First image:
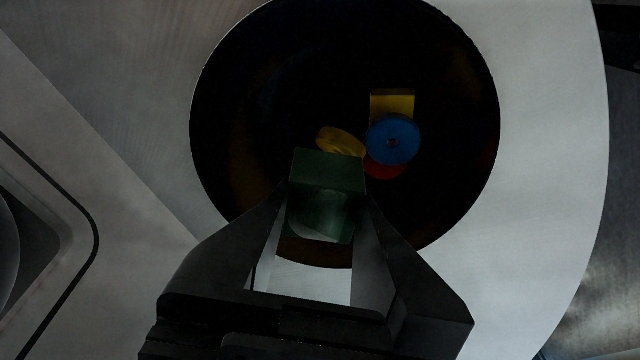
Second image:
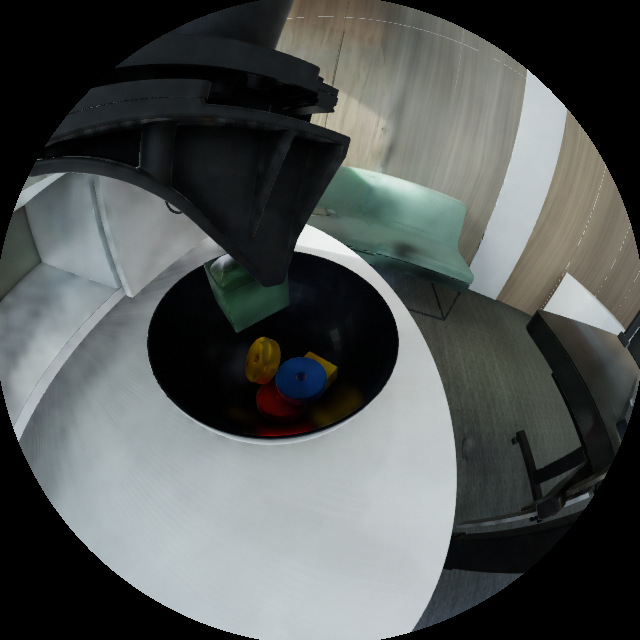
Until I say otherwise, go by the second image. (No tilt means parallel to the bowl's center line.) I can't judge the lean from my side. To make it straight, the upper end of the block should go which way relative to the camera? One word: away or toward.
away
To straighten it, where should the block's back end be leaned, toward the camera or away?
It should be leaned away from the camera.
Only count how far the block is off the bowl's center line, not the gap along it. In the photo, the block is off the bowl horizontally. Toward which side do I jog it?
The right side
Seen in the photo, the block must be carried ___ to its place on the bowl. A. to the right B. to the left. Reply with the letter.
A
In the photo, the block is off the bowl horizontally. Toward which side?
The left side
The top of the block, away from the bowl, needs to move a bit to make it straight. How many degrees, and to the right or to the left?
6.0° to the right
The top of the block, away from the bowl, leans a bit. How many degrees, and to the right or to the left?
6.0° to the left
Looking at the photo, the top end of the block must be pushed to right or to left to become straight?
right
